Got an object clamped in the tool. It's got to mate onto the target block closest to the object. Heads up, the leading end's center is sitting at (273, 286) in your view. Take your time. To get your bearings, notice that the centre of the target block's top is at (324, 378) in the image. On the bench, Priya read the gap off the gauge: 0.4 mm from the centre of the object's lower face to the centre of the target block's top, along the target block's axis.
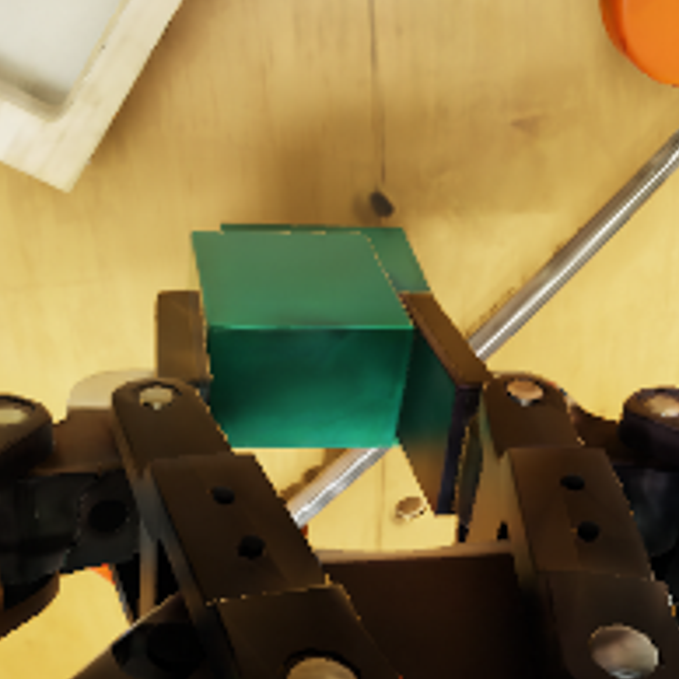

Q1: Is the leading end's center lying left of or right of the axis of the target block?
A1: left
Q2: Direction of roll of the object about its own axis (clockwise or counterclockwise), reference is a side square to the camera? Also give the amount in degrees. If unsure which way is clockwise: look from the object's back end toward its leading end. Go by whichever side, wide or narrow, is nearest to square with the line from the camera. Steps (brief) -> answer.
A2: Across its leading end, its midline runs from (186, 285) to (358, 287)
Square to the camera, that would run from (188, 304) to (358, 268)
So it's rolled about 15° clockwise
Final answer: clockwise, 15°
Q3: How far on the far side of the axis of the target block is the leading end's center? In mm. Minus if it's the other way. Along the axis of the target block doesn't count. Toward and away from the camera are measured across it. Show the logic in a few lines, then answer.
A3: Leading end at (273, 286), target block at (324, 378)
Gap along the axis ≈ 0.4 mm
Pushed straight on, it lands at (273, 285)
Its miss has a component of 102.1 px toward the camera
Scale that way ≈ 4.36 px/mm
Offset = 102.1 / 4.36 = 23.4 mm
Final answer: -23.4
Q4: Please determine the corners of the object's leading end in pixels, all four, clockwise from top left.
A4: (189, 228), (366, 231), (350, 339), (184, 338)
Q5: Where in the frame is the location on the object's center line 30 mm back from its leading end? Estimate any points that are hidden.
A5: (294, 386)
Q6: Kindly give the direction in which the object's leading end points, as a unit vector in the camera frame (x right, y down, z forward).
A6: [0.00, -0.45, 0.89]
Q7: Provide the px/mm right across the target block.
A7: 5.1
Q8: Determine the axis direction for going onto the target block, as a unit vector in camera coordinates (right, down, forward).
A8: [0.00, -0.44, 0.90]
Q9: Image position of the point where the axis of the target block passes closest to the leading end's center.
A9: (324, 379)
